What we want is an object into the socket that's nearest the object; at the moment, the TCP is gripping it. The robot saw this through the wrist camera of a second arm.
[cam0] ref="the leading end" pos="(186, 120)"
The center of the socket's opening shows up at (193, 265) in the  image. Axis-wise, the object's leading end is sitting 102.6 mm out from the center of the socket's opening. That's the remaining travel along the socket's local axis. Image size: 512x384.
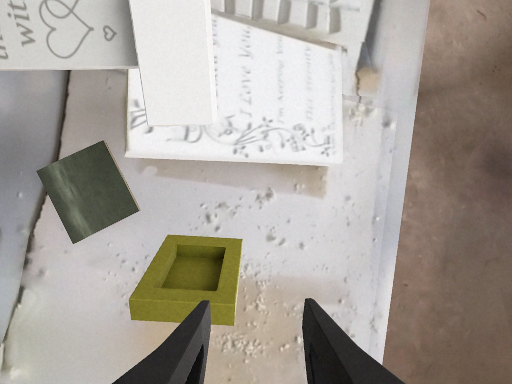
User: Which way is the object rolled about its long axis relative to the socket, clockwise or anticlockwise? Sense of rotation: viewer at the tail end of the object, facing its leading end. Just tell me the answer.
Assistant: Anticlockwise
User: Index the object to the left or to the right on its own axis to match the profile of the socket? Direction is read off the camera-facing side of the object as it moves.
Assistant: Left
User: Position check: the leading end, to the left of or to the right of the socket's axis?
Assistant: Left
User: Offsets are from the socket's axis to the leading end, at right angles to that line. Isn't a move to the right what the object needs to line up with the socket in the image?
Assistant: Yes
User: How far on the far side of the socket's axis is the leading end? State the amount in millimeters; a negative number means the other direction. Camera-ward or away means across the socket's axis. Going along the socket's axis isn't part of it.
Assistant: 2.7
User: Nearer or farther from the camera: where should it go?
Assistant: nearer
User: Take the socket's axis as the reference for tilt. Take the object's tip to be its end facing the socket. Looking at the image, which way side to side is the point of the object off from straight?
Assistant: Right
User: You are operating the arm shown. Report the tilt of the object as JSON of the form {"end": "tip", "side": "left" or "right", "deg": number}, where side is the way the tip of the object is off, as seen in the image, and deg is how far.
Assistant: {"end": "tip", "side": "right", "deg": 4}
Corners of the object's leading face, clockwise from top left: (147, 126), (165, 116), (217, 115), (214, 124)
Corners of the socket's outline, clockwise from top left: (175, 244), (226, 247), (216, 291), (153, 287)
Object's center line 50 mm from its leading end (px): (177, 26)
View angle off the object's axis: 83°
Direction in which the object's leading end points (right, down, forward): [0.02, 0.93, 0.36]
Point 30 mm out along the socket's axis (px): (192, 228)
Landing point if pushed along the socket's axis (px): (190, 263)
